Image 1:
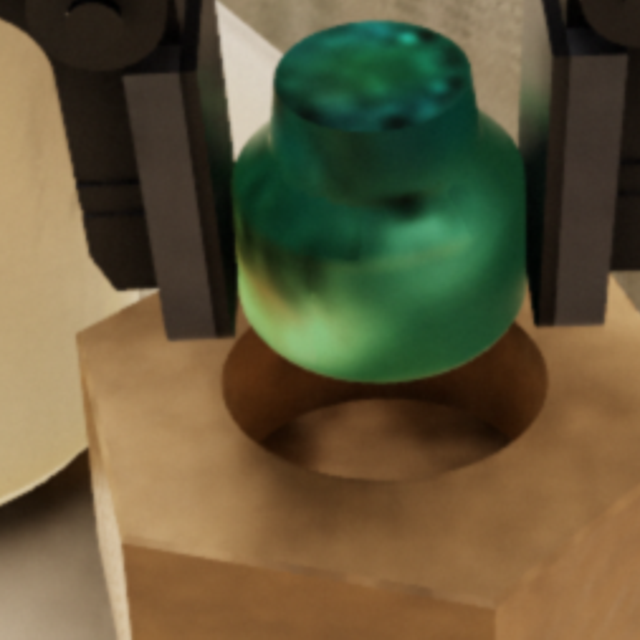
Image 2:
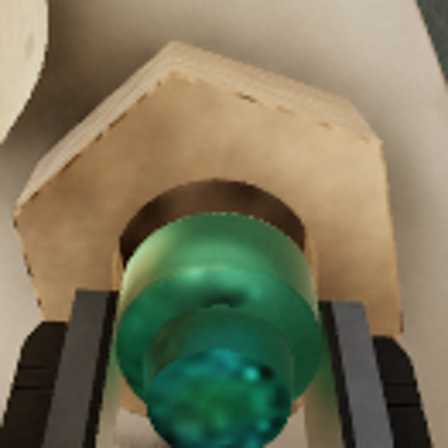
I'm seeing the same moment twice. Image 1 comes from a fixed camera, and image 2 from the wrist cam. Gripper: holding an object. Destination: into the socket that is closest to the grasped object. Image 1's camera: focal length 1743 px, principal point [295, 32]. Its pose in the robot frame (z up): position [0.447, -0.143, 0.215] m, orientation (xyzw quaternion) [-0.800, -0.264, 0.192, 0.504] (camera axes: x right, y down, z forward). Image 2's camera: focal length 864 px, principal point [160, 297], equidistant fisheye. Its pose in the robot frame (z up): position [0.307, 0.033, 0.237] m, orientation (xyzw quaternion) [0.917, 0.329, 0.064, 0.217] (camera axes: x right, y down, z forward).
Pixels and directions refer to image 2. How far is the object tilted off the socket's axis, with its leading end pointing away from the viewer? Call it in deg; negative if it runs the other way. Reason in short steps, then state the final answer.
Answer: If it were straight, the object would be seen about 26° from end-on
It's seen about 34° from end-on
Its rear end leans 34 - 26 = 8° away from the viewer, so its leading end points toward the viewer
Final answer: -8
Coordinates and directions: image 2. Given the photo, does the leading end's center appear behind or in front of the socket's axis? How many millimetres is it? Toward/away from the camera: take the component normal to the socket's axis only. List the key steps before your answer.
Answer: Image 2: leading end at [218, 293], socket at [215, 277]
Image 1: leading end at [382, 285], socket at [383, 373]
Let g be the gap along the axis, d the offset away from image 2's camera, and s the offset to the right in image 2
s ≈ 0.4 mm
In image 2 it looks 2.7 mm out along the axis: 0.42 g + 0.91 d = 2.7
In image 1 it looks 9.6 mm out along the axis: 0.81 g - 0.58 d + 0.09 s = 9.6
Solving: g = 10.5 mm, d = -1.9 mm
Final answer: In front, 1.9 mm
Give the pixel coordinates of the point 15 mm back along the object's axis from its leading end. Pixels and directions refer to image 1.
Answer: [376, 176]
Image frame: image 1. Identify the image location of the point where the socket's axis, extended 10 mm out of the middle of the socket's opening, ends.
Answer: [382, 298]
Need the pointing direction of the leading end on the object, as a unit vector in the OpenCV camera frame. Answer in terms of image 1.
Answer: [0.07, 0.84, 0.54]
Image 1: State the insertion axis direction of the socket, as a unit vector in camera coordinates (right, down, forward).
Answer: [0.04, 0.91, 0.42]
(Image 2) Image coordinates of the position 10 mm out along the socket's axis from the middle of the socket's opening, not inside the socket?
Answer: [217, 302]
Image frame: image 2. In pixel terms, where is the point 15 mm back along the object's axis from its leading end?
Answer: [218, 349]
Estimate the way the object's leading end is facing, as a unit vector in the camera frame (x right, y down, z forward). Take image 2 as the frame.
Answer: [0.06, -0.56, 0.83]
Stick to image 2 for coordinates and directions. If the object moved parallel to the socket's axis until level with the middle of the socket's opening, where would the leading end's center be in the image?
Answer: [216, 267]
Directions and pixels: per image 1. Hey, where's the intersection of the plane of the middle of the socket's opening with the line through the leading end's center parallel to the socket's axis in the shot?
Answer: [384, 363]
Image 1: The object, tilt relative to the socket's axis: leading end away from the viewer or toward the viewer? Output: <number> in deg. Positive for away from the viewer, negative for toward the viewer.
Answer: +8
